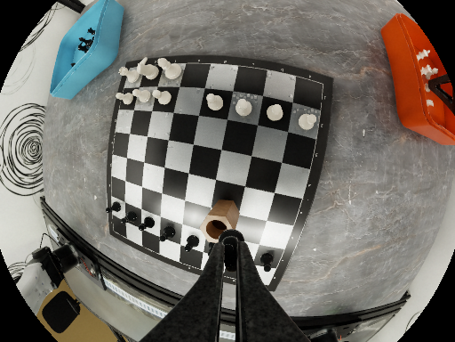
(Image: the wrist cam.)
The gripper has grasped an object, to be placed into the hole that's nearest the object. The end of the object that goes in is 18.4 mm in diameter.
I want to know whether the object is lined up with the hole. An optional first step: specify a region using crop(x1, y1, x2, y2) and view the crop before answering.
crop(180, 180, 280, 280)
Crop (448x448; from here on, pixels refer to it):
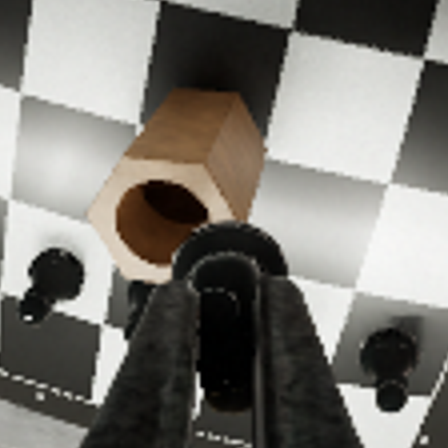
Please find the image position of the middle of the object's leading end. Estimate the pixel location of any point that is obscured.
[230, 265]
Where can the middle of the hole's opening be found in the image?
[162, 224]
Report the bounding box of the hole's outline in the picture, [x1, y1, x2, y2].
[114, 179, 212, 267]
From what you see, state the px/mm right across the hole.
5.3
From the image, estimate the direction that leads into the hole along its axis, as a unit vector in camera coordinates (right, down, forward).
[0.17, -0.13, 0.98]
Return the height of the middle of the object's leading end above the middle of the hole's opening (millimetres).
21
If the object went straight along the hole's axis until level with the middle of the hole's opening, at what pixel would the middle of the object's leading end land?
[247, 208]
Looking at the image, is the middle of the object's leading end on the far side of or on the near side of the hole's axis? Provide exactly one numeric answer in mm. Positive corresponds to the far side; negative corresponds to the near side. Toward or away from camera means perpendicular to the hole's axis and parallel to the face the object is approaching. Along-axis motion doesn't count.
-10
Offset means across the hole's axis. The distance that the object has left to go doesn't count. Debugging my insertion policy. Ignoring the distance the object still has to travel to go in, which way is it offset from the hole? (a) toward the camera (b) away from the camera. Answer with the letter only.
a
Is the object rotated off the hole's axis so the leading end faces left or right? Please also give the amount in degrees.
7° left
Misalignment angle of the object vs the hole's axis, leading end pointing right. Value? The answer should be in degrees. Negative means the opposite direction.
-7
